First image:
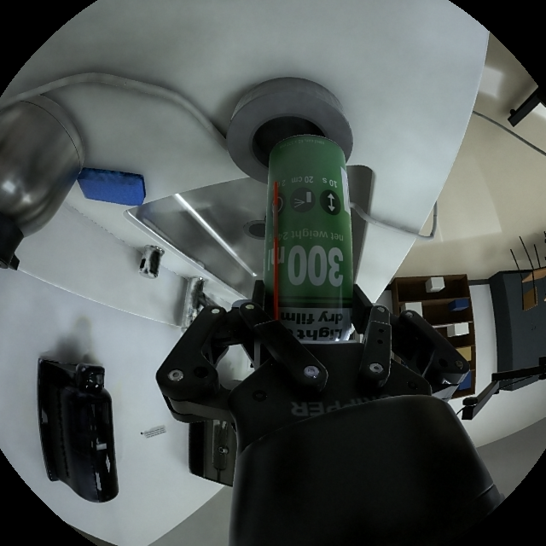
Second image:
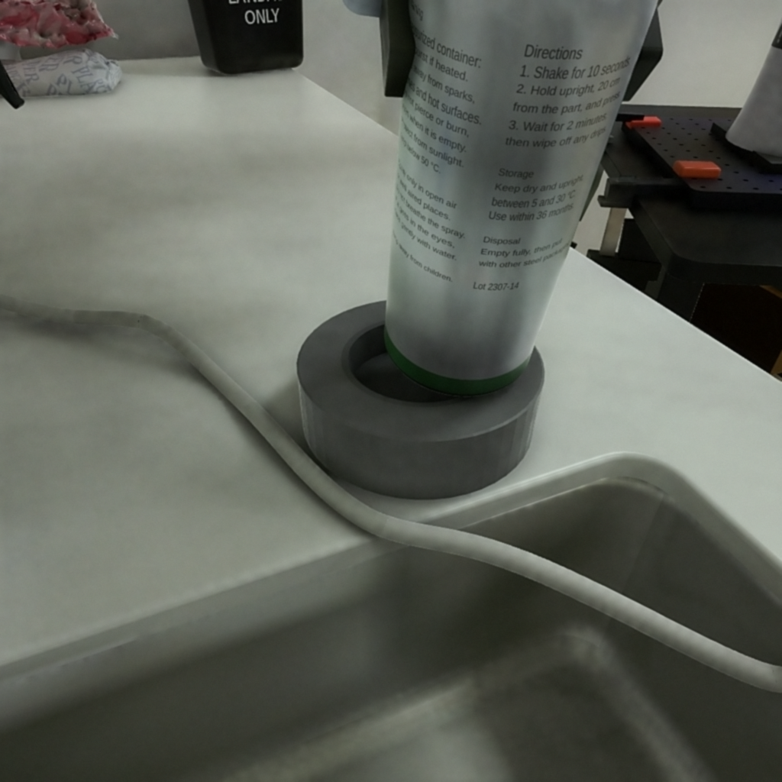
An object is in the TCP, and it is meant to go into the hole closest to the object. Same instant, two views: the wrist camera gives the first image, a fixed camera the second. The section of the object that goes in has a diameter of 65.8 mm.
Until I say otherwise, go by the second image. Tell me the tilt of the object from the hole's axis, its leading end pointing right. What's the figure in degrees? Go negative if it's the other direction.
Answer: -4

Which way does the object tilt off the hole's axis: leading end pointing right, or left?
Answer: Left

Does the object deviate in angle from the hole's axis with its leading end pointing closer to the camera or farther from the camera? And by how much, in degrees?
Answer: Farther, 12°
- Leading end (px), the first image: [307, 157]
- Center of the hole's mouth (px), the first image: [289, 147]
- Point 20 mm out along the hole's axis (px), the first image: [289, 161]
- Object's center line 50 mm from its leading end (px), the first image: [308, 207]
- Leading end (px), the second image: [456, 343]
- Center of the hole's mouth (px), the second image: [420, 357]
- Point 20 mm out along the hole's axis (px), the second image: [421, 319]
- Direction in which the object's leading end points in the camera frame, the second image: [-0.06, 0.63, 0.77]
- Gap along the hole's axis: 9 mm
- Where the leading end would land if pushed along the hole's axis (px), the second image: [454, 358]
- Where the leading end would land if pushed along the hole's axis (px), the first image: [306, 151]

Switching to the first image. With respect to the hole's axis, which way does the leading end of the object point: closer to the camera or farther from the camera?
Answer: Closer

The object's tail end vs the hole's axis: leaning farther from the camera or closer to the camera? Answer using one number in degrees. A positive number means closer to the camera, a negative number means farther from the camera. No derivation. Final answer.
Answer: -13

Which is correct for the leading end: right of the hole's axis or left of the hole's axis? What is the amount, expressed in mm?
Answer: Right, 15 mm
